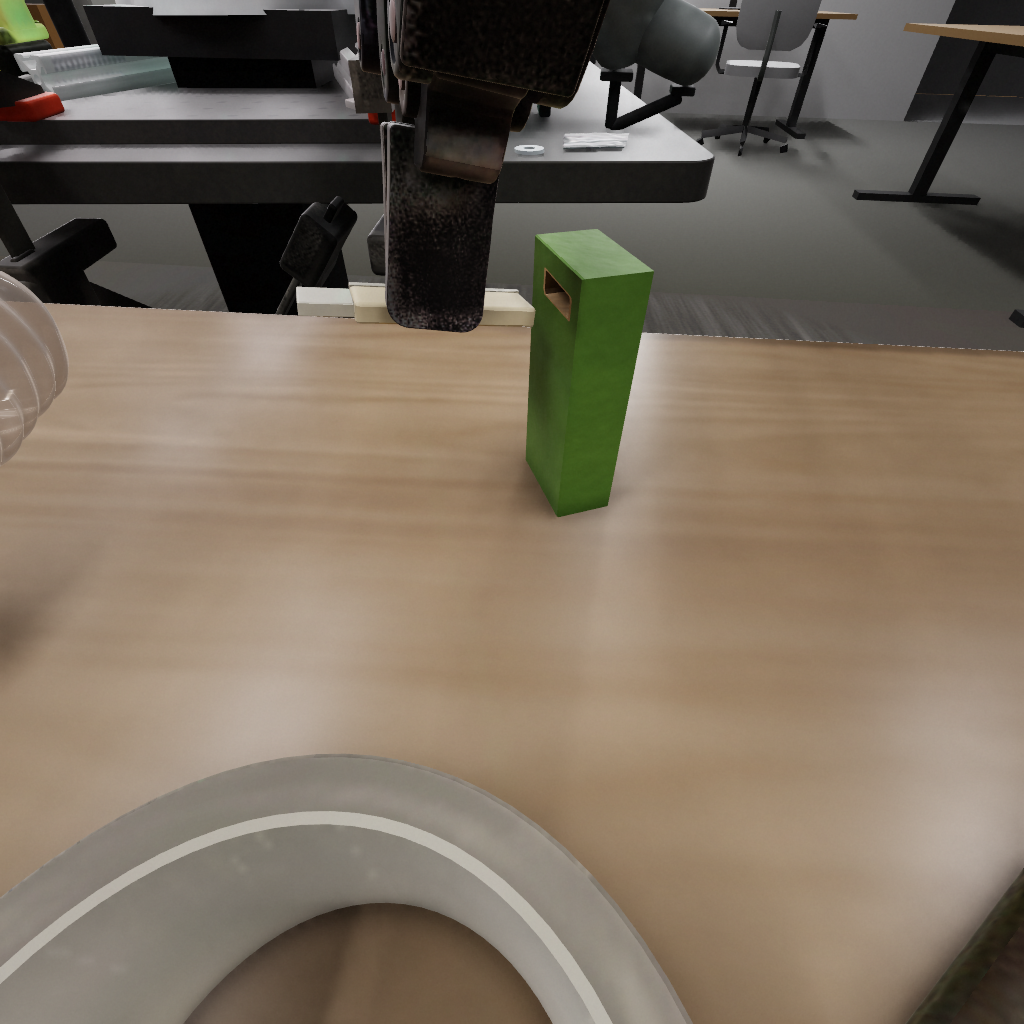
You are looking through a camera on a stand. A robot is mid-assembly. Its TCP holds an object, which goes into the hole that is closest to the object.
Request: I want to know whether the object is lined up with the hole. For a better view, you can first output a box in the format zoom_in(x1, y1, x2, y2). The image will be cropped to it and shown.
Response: zoom_in(260, 150, 650, 540)
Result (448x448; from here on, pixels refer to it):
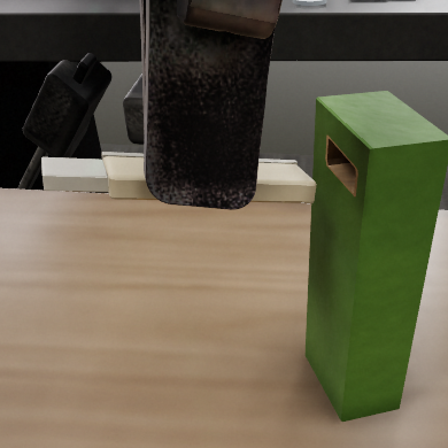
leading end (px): (305, 181)
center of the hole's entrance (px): (340, 165)
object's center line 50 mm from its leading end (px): (72, 174)
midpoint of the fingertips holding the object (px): (199, 186)
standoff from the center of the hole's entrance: 6.8 mm
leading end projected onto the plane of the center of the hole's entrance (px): (333, 177)
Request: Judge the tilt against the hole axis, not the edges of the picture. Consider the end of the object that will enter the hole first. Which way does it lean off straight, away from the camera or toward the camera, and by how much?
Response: Away from the camera, 3°
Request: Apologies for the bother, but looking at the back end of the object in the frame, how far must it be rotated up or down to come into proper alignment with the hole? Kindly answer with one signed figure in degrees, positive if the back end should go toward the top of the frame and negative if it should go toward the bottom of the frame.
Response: -8°
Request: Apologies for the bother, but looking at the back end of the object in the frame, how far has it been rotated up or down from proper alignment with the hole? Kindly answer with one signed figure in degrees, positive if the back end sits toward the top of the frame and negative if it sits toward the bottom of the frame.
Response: +8°
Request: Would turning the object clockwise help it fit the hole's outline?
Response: Yes.
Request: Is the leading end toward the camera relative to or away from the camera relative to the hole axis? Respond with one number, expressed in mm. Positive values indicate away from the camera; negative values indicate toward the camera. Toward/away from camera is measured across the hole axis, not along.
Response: 5.5
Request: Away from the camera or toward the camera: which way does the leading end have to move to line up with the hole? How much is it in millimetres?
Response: toward, 5.5 mm
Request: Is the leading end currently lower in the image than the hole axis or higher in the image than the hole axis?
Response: lower
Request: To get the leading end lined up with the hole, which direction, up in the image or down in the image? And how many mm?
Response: up, 2.4 mm
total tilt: 8°
